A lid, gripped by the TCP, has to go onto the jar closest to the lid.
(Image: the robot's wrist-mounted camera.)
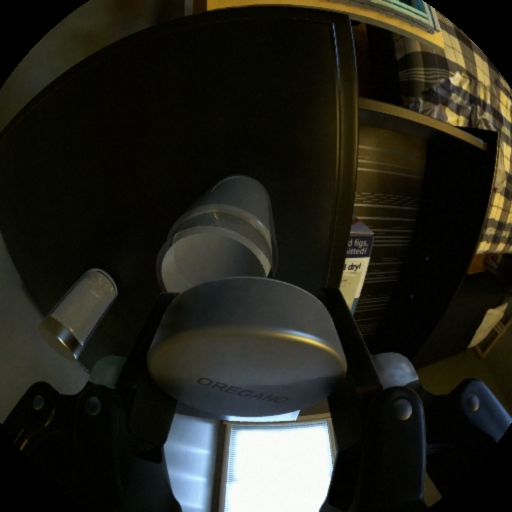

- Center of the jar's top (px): [218, 263]
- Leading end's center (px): [247, 344]
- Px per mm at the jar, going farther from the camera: 2.3
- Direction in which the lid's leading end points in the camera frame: [0.00, -0.50, 0.86]
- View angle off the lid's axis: 54.3 deg
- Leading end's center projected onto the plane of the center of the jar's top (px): [251, 274]
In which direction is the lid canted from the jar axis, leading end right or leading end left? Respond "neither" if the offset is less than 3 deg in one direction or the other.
neither
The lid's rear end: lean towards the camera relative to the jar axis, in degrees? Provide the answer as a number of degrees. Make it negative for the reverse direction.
0.4
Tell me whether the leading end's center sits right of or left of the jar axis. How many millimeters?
12.8 mm right
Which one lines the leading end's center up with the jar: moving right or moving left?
Left
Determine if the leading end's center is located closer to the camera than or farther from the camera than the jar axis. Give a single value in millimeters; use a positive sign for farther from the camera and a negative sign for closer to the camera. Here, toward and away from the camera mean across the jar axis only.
2.1
